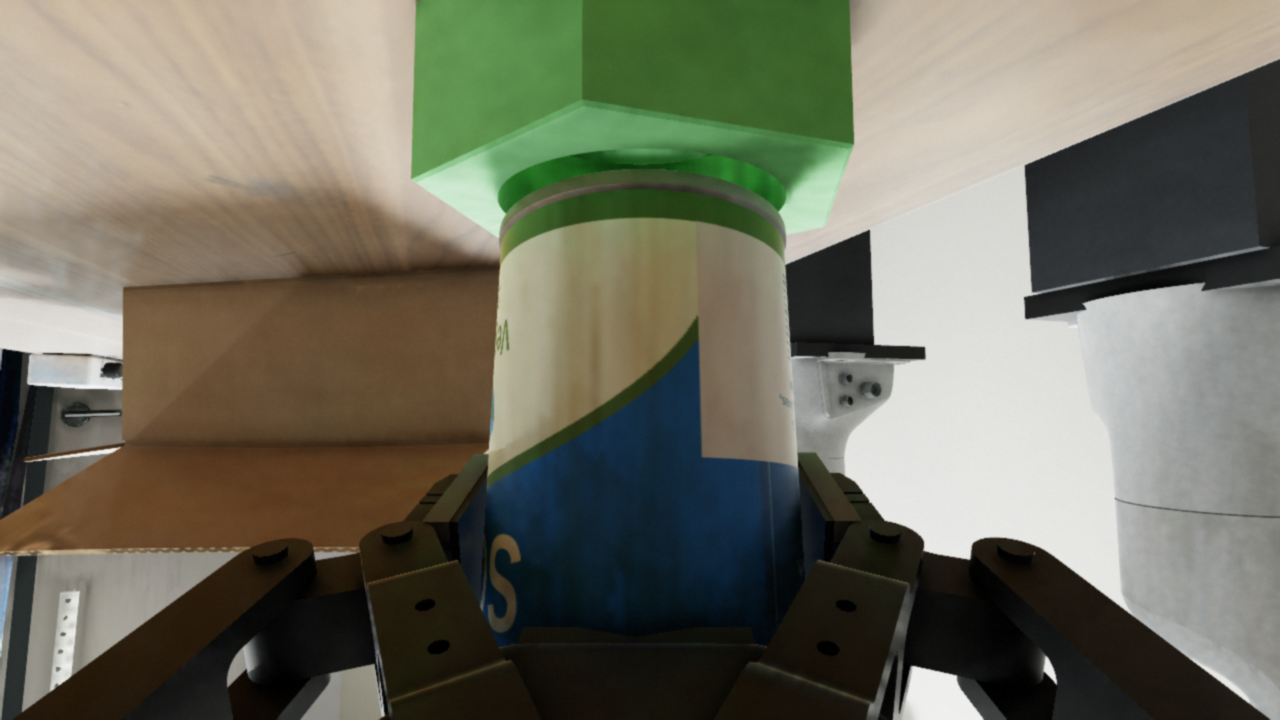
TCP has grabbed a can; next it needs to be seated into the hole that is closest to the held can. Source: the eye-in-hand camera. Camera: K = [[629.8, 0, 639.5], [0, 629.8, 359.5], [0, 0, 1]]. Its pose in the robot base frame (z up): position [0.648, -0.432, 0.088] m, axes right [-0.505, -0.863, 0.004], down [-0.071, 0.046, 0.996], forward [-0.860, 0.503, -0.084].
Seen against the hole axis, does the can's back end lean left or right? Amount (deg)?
0°

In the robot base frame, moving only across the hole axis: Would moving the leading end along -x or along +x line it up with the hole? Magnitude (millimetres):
0.0 mm

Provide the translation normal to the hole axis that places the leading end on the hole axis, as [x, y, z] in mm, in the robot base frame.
[0.0, 0.1, 0.0]

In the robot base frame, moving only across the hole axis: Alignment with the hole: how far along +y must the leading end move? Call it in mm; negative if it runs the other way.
0.1

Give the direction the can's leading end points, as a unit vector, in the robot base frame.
[-0.15, 0.08, -0.99]

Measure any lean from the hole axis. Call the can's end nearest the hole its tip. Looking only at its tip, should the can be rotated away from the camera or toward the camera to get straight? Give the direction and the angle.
Toward the camera, 10°
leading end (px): (642, 244)
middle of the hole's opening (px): (641, 207)
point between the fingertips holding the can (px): (644, 491)
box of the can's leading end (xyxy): [500, 167, 785, 294]
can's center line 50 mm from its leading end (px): (642, 457)
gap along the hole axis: 9.0 mm
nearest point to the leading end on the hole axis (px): (641, 244)
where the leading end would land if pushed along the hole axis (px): (642, 207)
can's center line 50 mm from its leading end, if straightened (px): (643, 458)
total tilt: 10°
